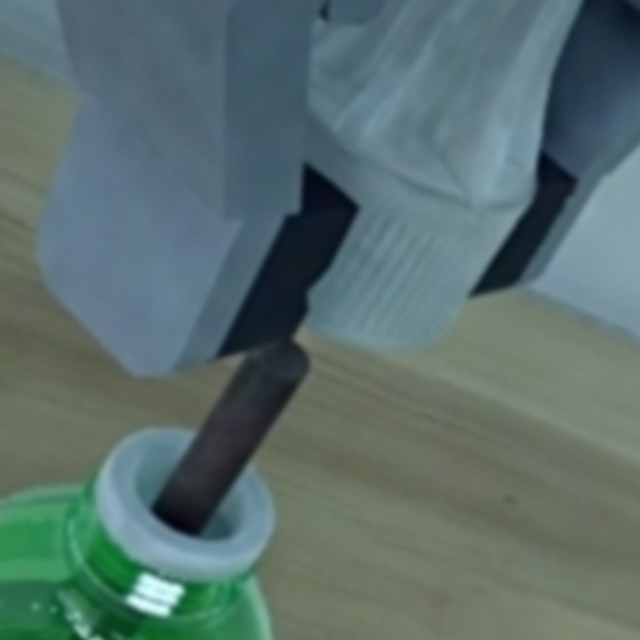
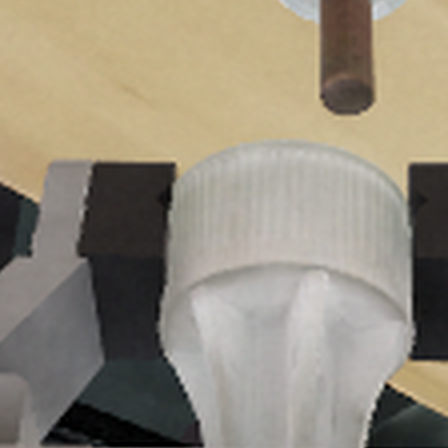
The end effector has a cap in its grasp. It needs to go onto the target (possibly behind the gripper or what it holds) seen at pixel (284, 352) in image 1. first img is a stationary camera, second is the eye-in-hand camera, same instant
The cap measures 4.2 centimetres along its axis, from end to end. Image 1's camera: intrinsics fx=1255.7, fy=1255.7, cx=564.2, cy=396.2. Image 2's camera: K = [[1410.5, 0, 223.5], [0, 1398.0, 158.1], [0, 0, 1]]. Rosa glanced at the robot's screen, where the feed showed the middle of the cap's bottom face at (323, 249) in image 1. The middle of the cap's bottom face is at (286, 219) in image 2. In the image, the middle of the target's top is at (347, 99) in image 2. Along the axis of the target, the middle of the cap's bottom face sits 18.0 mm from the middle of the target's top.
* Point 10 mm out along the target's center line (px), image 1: (325, 287)
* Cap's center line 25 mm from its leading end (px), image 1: (451, 40)
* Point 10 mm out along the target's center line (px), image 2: (349, 159)
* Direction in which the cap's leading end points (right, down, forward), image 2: [0.04, -0.75, 0.67]
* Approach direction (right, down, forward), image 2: [0.04, -0.75, 0.66]
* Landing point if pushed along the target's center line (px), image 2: (288, 107)
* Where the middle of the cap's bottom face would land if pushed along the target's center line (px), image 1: (244, 374)
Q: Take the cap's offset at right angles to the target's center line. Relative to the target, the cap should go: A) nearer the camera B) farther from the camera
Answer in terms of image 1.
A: B
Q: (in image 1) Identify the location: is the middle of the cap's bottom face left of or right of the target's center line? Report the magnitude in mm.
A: Left, 2.2 mm
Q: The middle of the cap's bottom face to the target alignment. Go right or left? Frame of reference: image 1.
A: Right
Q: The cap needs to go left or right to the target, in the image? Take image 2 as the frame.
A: Right
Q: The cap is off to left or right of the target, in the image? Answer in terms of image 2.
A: Left
